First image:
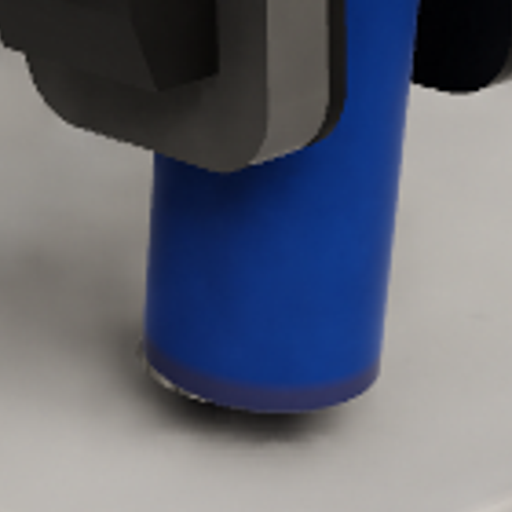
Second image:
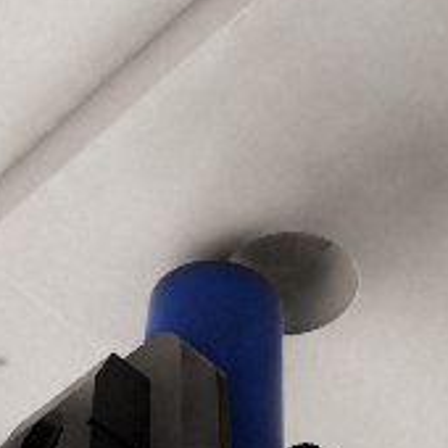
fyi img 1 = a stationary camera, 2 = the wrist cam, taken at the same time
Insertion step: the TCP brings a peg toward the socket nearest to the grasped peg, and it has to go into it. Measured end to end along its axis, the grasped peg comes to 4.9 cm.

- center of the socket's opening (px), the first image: (254, 358)
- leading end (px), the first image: (259, 358)
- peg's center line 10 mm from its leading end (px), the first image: (270, 230)
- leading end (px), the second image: (215, 307)
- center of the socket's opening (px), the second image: (288, 286)
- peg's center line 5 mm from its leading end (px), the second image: (213, 336)
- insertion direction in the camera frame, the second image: [0.08, -0.64, 0.77]
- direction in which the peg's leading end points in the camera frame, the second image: [0.14, -0.65, 0.75]
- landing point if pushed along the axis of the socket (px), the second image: (214, 285)
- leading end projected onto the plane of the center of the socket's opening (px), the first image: (256, 412)
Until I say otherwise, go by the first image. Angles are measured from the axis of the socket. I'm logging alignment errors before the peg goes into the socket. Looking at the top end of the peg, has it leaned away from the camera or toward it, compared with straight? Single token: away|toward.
toward
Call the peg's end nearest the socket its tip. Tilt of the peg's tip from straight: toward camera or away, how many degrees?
Away, 4°
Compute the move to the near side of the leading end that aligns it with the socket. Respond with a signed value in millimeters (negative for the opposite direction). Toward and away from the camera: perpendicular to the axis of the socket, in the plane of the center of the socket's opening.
-9.1
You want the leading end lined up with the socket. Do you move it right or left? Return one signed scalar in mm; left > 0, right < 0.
0.4
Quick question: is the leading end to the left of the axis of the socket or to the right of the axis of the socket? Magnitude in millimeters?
right, 0.4 mm
